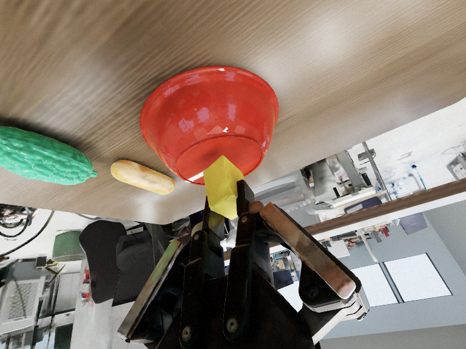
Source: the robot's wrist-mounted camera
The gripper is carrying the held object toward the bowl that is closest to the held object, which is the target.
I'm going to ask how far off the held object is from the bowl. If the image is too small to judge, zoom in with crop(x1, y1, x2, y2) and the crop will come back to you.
crop(110, 50, 300, 240)
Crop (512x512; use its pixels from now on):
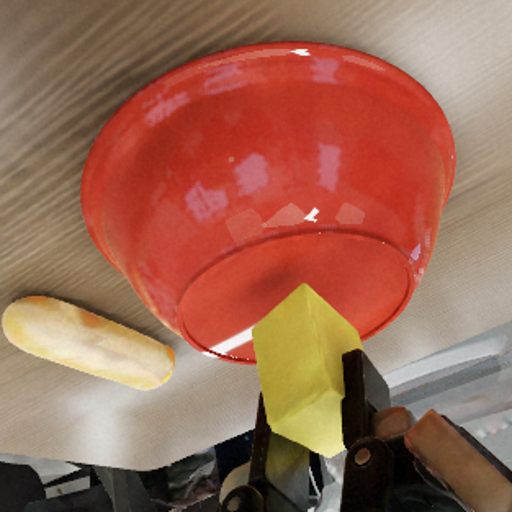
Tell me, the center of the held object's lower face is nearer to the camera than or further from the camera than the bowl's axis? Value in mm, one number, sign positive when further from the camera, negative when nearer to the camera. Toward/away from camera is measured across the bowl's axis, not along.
-21.1
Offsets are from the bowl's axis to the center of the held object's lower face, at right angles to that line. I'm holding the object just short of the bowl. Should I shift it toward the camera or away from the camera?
I should shift it away from the camera.
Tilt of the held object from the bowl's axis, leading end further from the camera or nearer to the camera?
Further
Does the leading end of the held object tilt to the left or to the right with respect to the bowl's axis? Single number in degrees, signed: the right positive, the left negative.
-0.6
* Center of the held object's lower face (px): (306, 329)
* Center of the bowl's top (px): (299, 307)
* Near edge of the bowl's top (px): (283, 238)
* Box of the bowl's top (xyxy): [183, 234, 408, 360]
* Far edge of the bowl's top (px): (309, 355)
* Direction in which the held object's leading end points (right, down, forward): [-0.22, -0.83, 0.51]
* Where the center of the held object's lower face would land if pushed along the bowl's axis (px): (295, 278)
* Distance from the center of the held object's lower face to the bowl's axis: 21.2 mm
